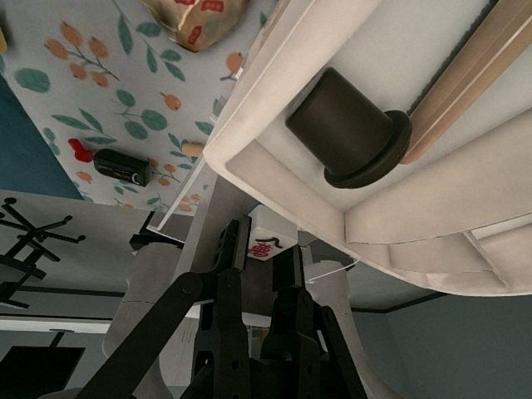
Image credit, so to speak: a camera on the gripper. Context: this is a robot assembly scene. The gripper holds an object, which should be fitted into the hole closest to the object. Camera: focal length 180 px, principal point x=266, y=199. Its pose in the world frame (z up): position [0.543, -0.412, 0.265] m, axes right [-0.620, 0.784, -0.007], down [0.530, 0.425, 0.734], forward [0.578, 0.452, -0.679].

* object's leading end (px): x=248, y=243
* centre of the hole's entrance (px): x=248, y=243
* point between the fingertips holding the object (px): x=263, y=237
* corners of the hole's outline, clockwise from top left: x=231, y=223, x=264, y=237, x=264, y=263, x=227, y=250
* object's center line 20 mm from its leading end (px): x=261, y=234
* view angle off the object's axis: 35 deg
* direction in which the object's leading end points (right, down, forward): [-0.54, 0.51, 0.67]
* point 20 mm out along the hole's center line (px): x=262, y=233
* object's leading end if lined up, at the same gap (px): x=249, y=242
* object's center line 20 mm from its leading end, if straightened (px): x=263, y=233
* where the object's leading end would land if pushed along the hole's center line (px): x=247, y=244
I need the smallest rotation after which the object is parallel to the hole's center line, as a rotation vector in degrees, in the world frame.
[0, -4, -6]
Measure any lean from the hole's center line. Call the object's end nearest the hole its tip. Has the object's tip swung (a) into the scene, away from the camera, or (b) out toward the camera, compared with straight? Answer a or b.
a
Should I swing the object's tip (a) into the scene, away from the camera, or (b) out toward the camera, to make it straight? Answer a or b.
b
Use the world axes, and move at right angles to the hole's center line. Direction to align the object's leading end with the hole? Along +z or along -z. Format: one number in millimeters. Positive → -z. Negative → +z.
1.4
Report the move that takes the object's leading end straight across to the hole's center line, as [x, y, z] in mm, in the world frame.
[0.0, 0.8, -1.4]
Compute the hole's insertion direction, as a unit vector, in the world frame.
[1.00, 0.00, 0.00]
